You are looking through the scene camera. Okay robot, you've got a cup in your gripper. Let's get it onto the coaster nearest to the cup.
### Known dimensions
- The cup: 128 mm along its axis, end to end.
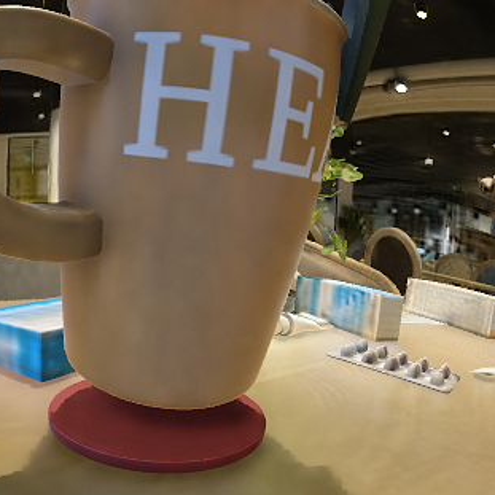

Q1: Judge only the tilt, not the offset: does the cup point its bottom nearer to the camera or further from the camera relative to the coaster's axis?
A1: Further

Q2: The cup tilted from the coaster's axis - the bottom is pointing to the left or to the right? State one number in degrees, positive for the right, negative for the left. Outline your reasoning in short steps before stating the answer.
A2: Bottom at (161, 356)
50 mm back along its center line: (180, 229)
If it were straight, that would be at (167, 226)
The difference has a component of 12.7 px to the right
At about 2.8 px/mm, that's 12.7 / 2.8 = 4.5 mm
Its top leans asin(4.5 / 50) = 5° that way, so its bottom points to the left
Final answer: -5
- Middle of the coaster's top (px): (157, 405)
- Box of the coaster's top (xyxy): [47, 371, 266, 460]
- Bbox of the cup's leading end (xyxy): [66, 317, 254, 411]
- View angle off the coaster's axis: 67°
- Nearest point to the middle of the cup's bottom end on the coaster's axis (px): (160, 357)
